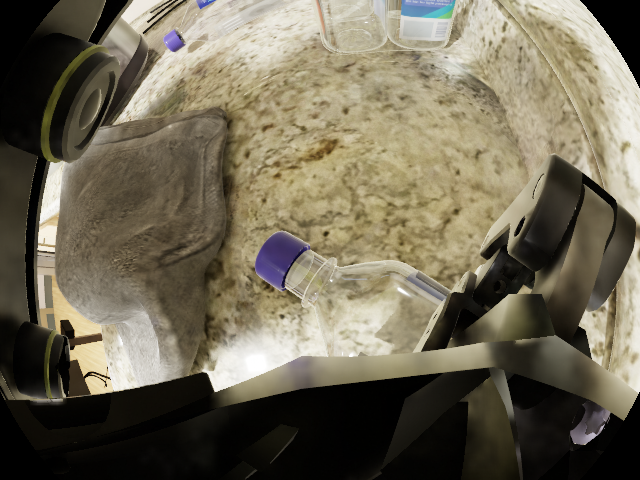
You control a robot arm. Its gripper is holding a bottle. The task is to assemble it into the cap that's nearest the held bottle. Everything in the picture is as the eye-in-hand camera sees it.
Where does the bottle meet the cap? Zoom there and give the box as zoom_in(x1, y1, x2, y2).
zoom_in(200, 130, 430, 360)
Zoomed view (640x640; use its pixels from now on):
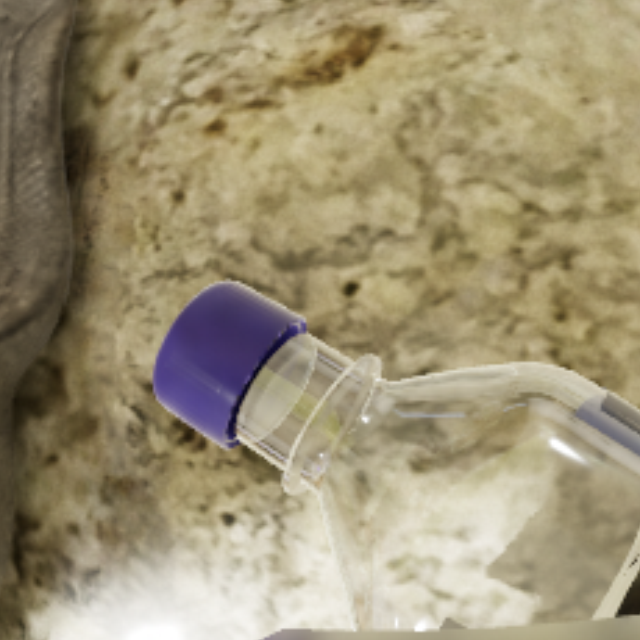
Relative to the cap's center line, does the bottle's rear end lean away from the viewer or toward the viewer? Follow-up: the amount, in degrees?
7 degrees toward
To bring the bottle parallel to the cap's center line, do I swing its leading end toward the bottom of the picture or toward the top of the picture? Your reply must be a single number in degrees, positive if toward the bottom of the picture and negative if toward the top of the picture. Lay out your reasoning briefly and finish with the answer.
Leading end at (275, 388)
50 mm back along its center line: (492, 524)
If it were straight, that would be at (494, 514)
The difference has a component of 9.4 px toward the bottom of the picture
At about 5.26 px/mm, that's 9.4 / 5.26 = 1.8 mm
Its rear end leans asin(1.8 / 50) = 2° that way, so its leading end points toward the top of the picture
Final answer: +2
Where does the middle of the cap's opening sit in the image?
(266, 384)
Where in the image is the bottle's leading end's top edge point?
(310, 335)
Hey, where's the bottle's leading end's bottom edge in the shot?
(241, 441)
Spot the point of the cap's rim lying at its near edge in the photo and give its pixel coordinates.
(251, 375)
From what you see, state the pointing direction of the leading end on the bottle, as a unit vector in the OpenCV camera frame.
[-0.82, -0.48, 0.32]
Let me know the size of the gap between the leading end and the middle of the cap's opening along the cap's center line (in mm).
2.4
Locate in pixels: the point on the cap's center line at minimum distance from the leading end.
(276, 390)
